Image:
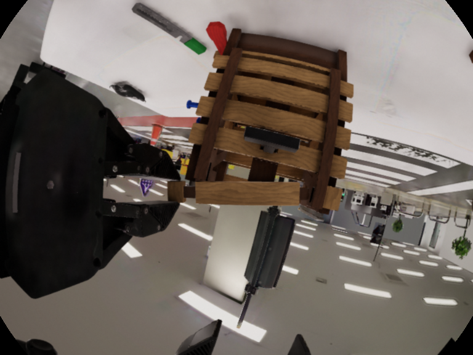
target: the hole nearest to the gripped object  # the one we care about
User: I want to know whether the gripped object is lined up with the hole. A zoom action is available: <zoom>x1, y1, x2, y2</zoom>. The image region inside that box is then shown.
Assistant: <zoom>240, 140, 340, 240</zoom>
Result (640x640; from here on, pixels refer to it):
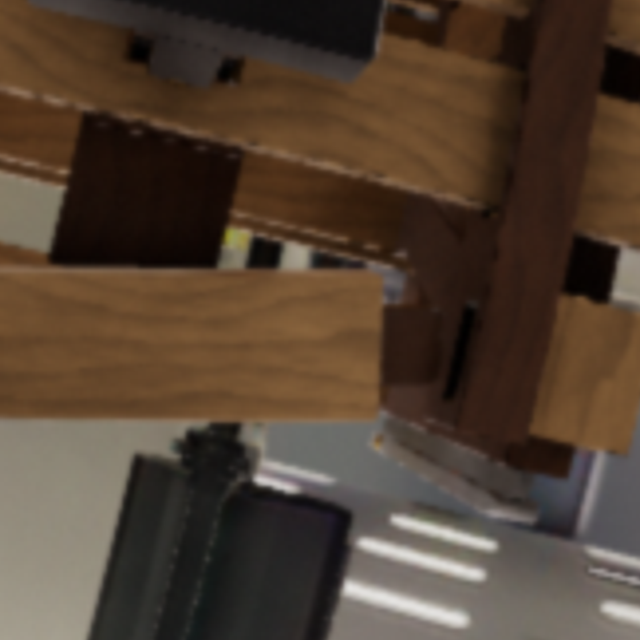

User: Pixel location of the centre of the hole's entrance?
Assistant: (459, 351)

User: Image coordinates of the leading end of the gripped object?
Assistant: (439, 344)

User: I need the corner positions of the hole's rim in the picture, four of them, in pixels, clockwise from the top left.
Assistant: (465, 305), (475, 305), (453, 399), (443, 396)

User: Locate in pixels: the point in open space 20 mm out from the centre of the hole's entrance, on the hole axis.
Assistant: (337, 321)

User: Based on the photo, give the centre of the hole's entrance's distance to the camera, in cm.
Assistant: 19.0 cm

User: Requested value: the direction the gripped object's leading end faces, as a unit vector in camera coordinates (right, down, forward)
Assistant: [0.99, 0.01, -0.11]

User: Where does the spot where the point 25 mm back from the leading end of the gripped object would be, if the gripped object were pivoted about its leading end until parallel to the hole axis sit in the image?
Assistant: (284, 306)

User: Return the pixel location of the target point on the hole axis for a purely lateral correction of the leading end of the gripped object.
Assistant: (438, 346)

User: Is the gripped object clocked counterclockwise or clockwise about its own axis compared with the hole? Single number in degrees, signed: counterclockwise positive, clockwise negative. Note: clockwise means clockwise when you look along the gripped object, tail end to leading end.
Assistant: -6

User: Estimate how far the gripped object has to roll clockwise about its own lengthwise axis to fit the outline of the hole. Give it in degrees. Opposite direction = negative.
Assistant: -6

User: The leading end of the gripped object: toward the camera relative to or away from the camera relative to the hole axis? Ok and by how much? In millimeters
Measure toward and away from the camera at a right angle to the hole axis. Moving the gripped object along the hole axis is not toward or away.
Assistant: Hard to tell from this view: somewhere between 7.0 mm toward and 3.0 mm away. A closer look or another angle would help.

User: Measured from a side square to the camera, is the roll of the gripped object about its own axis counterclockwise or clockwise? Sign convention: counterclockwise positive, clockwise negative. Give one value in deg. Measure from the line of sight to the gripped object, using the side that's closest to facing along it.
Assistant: -8

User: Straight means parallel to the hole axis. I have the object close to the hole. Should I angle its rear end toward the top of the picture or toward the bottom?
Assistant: Top

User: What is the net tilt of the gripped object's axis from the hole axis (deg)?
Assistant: 13
